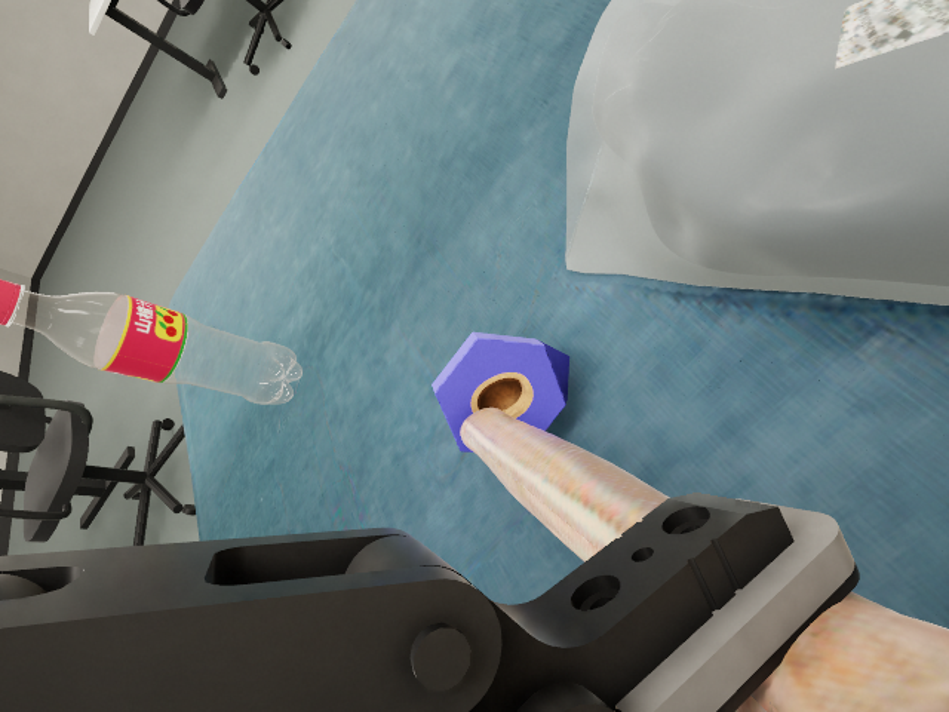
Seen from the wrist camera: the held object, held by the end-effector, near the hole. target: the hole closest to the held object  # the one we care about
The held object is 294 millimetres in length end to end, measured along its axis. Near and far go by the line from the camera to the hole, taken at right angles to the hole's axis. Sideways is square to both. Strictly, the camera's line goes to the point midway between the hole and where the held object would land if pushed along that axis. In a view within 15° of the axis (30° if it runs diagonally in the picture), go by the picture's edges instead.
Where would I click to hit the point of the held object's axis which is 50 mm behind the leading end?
(503, 442)
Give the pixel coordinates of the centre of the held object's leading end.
(484, 428)
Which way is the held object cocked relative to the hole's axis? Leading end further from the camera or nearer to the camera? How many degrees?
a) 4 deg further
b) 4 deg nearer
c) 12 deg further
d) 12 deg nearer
c
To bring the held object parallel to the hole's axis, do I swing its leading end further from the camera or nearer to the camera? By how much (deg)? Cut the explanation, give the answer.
Nearer, 12 deg
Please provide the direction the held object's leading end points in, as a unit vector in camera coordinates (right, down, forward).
[-0.16, 0.00, 0.99]
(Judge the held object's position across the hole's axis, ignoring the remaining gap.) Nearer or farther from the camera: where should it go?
nearer
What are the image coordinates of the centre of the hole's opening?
(502, 399)
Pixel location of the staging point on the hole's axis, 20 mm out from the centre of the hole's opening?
(510, 411)
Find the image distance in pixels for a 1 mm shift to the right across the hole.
1.8
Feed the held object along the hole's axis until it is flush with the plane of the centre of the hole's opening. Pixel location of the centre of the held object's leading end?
(482, 426)
